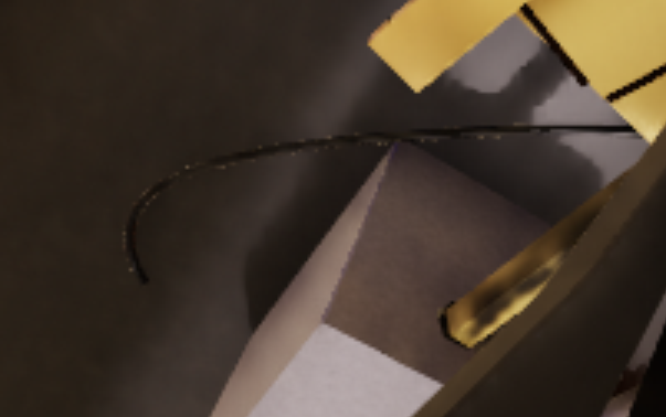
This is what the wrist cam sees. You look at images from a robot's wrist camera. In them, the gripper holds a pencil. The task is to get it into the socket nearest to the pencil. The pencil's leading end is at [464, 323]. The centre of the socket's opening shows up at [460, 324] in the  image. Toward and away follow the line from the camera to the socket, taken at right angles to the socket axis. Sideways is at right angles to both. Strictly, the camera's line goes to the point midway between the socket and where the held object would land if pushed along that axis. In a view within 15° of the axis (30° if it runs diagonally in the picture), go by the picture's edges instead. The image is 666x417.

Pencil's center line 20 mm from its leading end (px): [551, 258]
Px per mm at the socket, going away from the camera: 4.9
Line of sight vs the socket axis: 47°
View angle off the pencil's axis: 45°
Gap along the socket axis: 1.6 mm
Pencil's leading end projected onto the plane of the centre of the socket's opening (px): [459, 330]
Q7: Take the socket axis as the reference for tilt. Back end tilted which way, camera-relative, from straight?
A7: Toward the camera.
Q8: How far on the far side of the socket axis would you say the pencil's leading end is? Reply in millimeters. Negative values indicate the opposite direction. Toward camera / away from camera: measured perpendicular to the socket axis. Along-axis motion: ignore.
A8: -1.0
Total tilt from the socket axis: 9°
